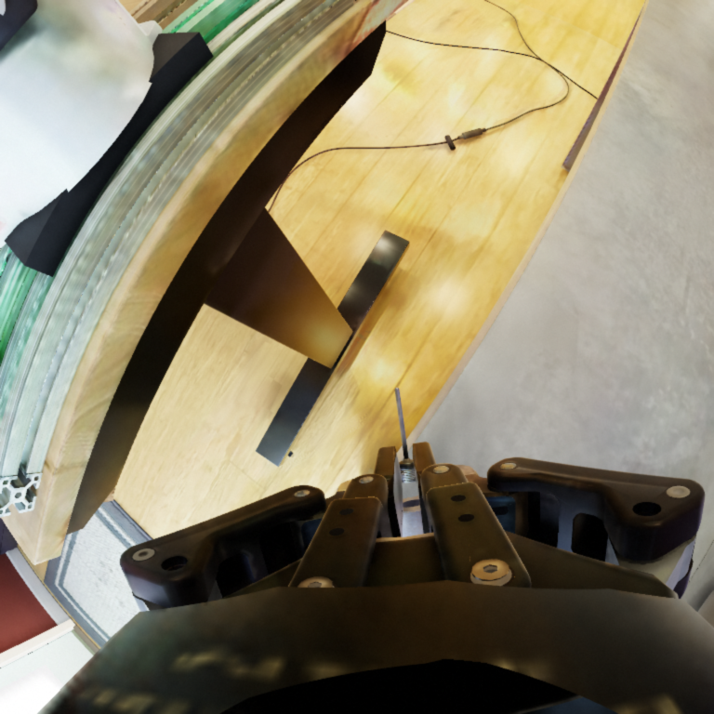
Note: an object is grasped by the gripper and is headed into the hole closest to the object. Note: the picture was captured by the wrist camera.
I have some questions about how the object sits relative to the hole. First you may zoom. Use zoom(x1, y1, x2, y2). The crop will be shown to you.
zoom(330, 400, 460, 530)
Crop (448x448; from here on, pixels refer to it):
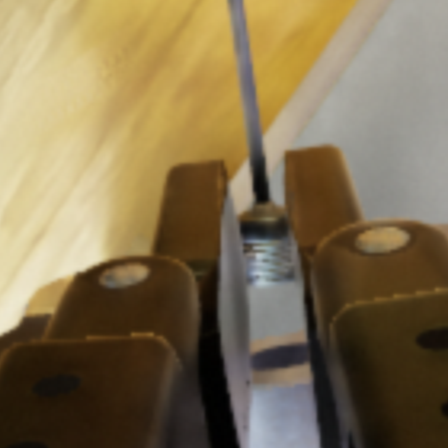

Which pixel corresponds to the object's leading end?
(272, 278)

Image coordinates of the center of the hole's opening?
(284, 356)

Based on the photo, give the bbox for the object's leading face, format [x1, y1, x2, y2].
[241, 270, 304, 287]

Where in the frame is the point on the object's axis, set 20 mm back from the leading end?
(251, 113)

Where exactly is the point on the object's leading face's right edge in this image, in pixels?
(304, 274)

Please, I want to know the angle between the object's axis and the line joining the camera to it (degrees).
76

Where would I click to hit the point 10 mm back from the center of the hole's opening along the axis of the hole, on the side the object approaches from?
(272, 279)

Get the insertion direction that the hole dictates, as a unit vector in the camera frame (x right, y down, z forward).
[0.16, 0.98, -0.15]

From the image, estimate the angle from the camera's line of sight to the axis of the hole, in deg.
75

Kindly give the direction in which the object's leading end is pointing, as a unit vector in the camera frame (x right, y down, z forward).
[0.14, 0.98, -0.11]

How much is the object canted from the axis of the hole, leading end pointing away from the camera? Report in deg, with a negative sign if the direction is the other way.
3

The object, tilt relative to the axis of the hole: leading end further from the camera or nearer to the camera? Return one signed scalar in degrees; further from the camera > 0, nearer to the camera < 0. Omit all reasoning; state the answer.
3

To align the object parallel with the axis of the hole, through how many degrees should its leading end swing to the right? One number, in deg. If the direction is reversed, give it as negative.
2

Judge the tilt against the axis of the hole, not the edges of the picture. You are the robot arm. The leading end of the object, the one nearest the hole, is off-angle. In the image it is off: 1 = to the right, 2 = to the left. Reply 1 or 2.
2

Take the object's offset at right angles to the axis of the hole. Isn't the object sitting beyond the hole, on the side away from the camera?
No

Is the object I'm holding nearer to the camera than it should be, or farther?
It's nearer than it should be.
